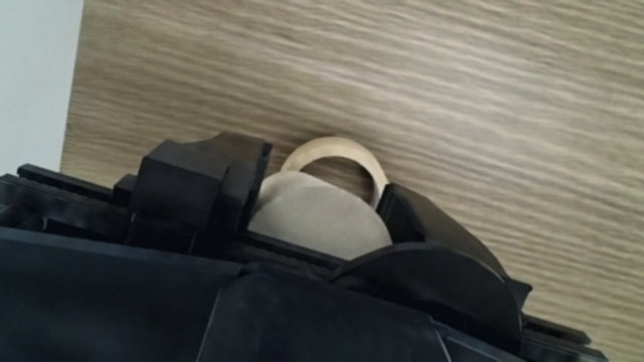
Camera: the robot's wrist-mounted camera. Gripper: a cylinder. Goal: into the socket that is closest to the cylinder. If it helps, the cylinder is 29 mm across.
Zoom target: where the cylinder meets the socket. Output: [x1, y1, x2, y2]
[70, 2, 430, 362]
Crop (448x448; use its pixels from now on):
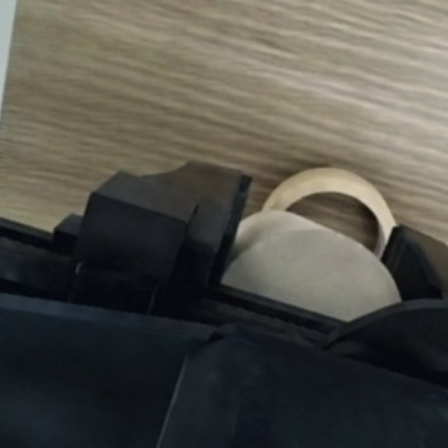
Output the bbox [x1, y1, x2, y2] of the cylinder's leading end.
[221, 210, 326, 314]
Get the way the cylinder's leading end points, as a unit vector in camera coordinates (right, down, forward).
[-0.11, -0.05, 0.99]
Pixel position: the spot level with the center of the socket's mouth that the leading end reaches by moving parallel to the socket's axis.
x=274, y=254
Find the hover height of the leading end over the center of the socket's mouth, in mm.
7 mm
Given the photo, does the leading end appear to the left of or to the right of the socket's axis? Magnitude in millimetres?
Left, 15 mm
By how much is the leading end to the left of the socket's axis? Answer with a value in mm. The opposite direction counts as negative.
15
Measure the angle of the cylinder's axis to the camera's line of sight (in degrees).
7°
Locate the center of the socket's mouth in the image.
x=327, y=247
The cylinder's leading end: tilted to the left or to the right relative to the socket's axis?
Left
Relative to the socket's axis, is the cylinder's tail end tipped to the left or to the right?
Right
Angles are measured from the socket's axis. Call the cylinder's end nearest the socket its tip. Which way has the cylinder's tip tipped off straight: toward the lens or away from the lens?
Away from the lens, by 13°.
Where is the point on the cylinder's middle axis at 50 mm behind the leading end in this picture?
x=287, y=288
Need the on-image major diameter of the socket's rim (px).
115 px
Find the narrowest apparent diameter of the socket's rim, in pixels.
108 px
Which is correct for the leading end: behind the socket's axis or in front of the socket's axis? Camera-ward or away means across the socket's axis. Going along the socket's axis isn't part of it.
Behind
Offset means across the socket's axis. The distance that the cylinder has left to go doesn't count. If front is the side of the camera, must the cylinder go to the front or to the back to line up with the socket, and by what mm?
To the front, 1 mm.
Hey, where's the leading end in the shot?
x=274, y=262
